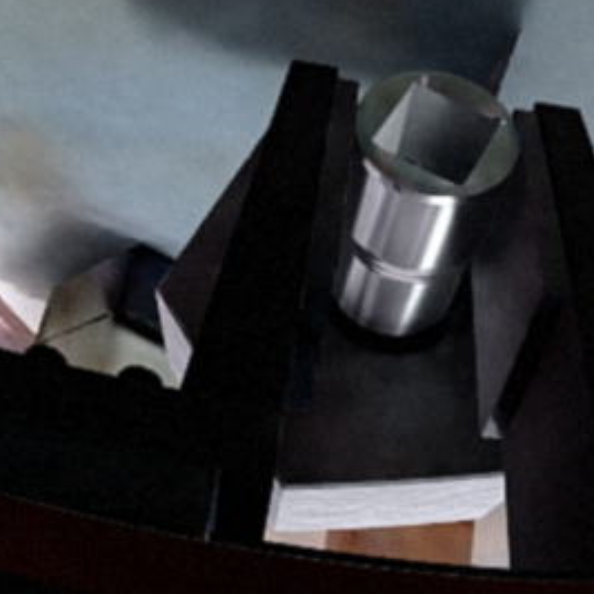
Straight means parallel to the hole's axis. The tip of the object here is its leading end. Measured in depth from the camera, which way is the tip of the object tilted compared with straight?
Toward the camera

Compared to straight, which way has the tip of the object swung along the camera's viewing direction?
Toward the camera

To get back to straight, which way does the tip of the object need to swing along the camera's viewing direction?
Away from the camera
